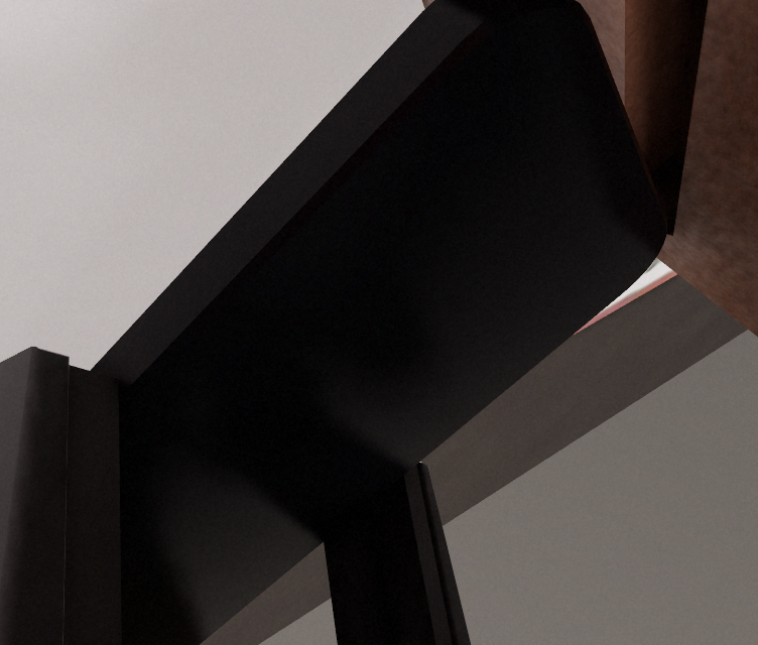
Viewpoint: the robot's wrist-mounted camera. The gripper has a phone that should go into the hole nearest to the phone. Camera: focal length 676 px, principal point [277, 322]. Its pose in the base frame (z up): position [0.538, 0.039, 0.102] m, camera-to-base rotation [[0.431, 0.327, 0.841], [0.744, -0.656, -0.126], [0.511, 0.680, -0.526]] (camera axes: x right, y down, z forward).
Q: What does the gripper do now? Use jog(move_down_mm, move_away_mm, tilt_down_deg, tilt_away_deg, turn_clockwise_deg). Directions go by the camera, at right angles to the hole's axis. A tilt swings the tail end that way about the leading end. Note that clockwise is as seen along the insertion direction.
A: jog(-0.3, -2.0, -2, -9, 5)
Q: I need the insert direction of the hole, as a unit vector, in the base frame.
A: [0.00, 1.00, 0.00]
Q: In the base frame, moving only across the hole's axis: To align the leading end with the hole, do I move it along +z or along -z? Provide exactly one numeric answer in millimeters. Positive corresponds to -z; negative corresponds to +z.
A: -1
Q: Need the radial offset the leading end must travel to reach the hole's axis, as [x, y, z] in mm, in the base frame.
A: [-1.9, 0.0, 0.6]
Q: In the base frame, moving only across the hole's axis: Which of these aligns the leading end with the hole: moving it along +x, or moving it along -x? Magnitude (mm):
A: -x, 2 mm
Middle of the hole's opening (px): [657, 89]
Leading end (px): [617, 126]
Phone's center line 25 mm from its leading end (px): [480, 251]
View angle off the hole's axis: 64 degrees
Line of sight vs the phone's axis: 77 degrees
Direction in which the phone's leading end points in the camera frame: [0.69, -0.67, -0.28]
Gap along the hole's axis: 6 mm
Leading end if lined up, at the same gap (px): [620, 120]
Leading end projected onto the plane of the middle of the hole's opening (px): [653, 95]
